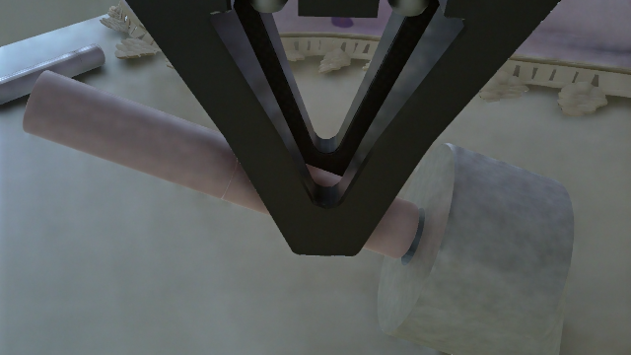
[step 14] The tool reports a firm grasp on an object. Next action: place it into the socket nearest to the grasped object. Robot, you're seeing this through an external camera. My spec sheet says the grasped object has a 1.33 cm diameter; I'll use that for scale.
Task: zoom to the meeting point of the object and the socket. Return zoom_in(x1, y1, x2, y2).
zoom_in(200, 55, 500, 355)
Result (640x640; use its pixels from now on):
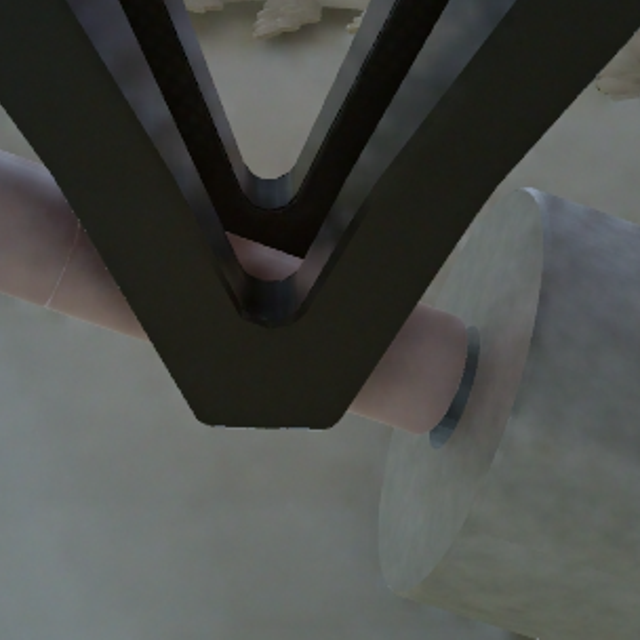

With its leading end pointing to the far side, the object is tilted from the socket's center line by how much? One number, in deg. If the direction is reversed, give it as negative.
7

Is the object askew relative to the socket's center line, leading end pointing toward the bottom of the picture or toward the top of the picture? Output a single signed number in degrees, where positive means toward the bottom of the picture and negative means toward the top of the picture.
1

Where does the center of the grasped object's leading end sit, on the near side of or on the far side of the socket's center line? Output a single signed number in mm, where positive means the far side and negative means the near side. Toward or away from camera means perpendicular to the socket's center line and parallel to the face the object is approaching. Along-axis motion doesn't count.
-2.6

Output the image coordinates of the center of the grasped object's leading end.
(440, 376)

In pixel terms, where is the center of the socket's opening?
(453, 387)

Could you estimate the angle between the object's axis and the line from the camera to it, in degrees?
69

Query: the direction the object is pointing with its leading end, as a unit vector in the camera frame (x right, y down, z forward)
[0.92, 0.33, 0.21]

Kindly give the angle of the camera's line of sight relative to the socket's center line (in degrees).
75

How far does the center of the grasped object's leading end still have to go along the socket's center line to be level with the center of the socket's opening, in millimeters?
2.5 mm

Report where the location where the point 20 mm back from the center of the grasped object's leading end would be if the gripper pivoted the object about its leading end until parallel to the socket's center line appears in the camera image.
(261, 317)

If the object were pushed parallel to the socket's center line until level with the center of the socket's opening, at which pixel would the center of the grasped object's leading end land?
(461, 383)

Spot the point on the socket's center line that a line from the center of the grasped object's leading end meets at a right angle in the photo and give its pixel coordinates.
(432, 380)
